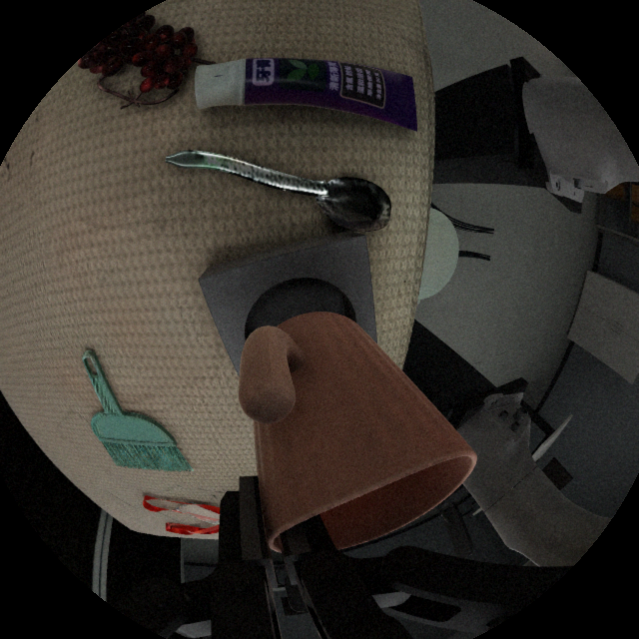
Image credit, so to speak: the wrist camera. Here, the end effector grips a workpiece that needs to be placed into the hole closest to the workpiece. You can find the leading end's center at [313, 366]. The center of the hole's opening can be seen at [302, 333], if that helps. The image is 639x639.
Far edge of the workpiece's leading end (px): [328, 404]
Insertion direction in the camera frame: [-0.24, -0.42, 0.88]
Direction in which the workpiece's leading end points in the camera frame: [-0.26, -0.42, 0.87]
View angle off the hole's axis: 30 deg
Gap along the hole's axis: 24 mm
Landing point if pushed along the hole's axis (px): [306, 346]

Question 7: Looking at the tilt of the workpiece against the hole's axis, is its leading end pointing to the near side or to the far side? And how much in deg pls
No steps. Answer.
Near side, 1 deg

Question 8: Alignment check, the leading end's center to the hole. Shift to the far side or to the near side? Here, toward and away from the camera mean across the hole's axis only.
Near side

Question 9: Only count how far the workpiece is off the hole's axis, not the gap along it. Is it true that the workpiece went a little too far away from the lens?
Yes

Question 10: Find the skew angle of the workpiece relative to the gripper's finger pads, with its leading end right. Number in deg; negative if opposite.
1

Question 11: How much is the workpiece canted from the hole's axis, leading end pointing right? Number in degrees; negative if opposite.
-1
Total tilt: 1 deg
